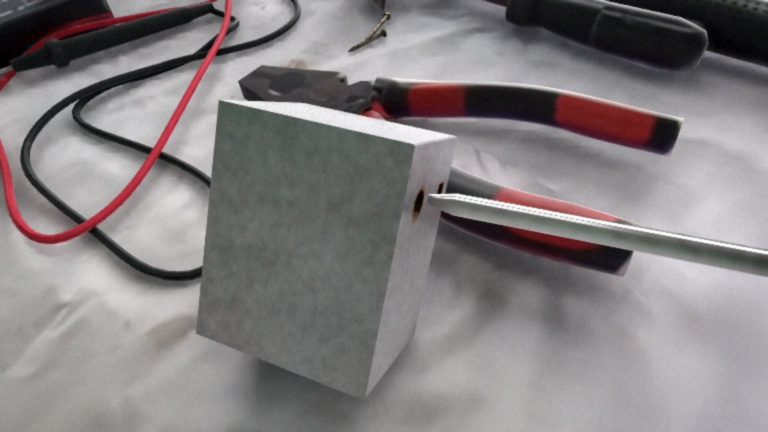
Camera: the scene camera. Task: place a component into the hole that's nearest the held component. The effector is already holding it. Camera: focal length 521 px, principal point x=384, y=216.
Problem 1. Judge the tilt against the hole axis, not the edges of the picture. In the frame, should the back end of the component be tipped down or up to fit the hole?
down
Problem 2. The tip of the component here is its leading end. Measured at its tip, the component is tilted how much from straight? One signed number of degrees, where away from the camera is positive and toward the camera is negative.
+3°
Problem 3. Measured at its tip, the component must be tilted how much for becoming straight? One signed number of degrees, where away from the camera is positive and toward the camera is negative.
-3°
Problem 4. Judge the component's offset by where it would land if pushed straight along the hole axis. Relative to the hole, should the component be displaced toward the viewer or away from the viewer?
Away from the viewer
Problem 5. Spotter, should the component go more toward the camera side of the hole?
No
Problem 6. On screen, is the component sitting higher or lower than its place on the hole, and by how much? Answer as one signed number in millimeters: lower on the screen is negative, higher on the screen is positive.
+2 mm
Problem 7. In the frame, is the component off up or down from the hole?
up
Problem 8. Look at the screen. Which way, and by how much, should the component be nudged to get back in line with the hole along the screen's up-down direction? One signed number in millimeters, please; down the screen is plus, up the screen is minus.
+2 mm
